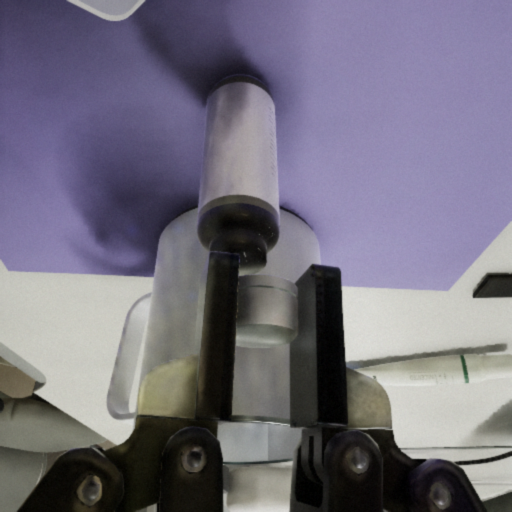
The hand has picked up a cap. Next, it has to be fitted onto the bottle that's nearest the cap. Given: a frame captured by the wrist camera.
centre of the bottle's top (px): (237, 261)
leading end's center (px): (258, 290)
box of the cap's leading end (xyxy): [219, 273, 298, 304]
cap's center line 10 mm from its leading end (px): (258, 324)
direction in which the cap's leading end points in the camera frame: [0.01, -0.89, 0.46]
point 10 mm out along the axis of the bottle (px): (237, 293)
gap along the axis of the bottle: 7.1 mm
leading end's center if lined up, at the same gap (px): (237, 284)
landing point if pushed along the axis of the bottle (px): (258, 268)
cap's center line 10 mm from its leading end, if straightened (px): (259, 323)
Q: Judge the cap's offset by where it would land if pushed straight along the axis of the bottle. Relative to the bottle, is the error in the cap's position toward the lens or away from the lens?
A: Away from the lens
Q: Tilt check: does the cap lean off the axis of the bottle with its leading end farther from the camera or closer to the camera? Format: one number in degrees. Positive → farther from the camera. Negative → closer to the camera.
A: -6
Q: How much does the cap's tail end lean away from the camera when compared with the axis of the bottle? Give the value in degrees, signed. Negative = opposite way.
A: 6
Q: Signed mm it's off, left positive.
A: -5.9 mm
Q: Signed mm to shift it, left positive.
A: 5.9 mm
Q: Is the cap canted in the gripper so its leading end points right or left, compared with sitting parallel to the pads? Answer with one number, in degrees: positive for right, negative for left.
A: 0
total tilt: 6°
